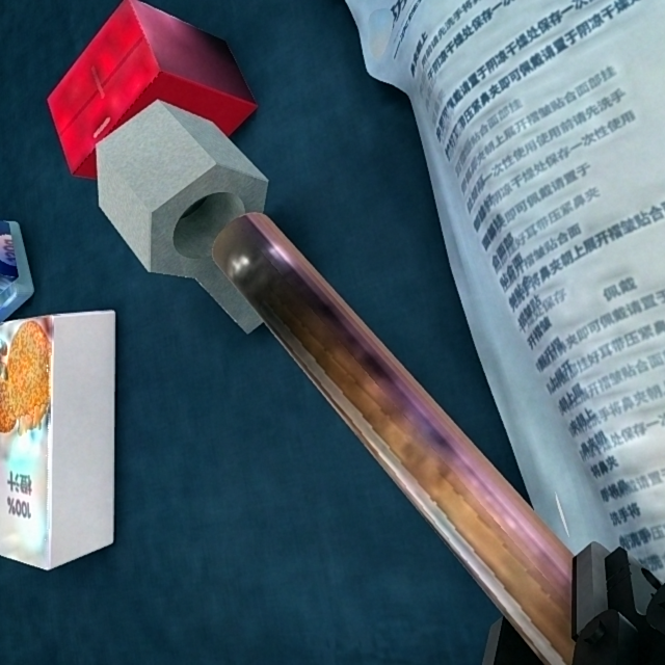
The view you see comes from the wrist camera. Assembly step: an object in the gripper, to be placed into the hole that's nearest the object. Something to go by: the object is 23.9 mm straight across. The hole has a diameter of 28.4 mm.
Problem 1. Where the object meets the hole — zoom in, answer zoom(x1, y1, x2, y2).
zoom(50, 70, 400, 420)
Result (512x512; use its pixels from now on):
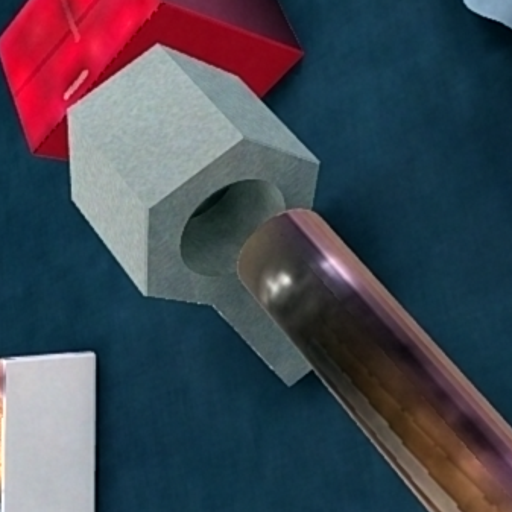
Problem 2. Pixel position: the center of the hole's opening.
[234, 229]
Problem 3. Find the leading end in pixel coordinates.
[278, 246]
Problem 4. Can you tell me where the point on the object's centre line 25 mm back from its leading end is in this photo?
[339, 316]
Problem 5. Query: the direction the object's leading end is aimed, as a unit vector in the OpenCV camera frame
[-0.60, -0.69, 0.40]
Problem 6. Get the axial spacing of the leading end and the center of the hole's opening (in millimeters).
11
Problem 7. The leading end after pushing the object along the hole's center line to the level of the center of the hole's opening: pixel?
[254, 218]
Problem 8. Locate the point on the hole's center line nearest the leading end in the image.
[257, 257]
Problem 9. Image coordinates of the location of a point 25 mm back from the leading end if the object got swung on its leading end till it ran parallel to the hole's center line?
[337, 314]
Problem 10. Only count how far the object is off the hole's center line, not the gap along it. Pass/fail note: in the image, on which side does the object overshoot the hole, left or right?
Right
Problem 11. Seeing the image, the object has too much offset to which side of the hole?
The right
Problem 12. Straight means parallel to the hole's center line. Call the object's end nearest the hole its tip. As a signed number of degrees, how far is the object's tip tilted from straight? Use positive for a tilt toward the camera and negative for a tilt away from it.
+3°
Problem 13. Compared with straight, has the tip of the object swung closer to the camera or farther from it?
closer
